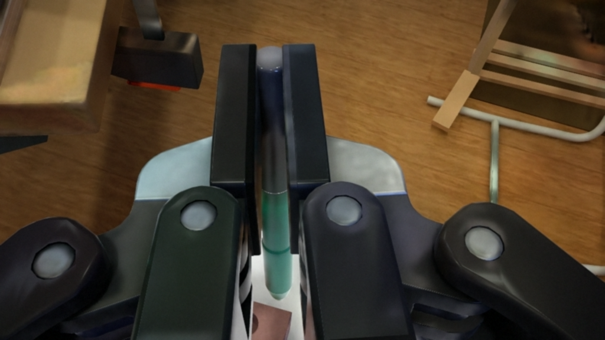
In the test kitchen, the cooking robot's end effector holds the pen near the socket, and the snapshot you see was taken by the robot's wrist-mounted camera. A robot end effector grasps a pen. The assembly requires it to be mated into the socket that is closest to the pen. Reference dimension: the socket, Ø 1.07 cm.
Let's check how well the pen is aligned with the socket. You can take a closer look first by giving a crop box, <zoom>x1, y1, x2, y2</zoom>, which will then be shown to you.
<zoom>230, 210, 360, 340</zoom>
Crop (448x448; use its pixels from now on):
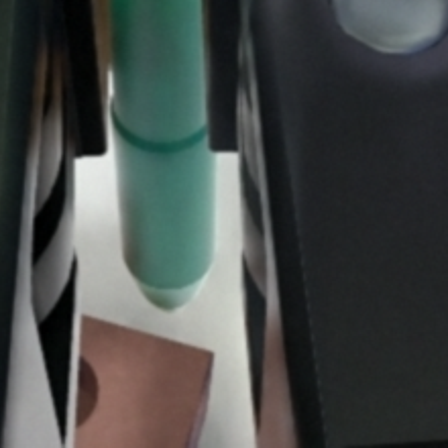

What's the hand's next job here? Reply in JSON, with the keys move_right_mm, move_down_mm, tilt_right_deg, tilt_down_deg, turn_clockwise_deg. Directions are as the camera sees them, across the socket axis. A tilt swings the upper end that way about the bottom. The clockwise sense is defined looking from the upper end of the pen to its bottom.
{"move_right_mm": -14.1, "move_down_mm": 0.0, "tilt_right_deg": 2, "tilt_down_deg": 7, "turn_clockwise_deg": 0}
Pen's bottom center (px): (171, 300)
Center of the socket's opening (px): (57, 391)
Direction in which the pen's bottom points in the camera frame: [-0.02, 0.62, 0.78]
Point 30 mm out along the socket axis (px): (46, 320)
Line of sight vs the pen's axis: 24°
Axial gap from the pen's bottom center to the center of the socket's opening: 37.7 mm
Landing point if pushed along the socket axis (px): (166, 392)
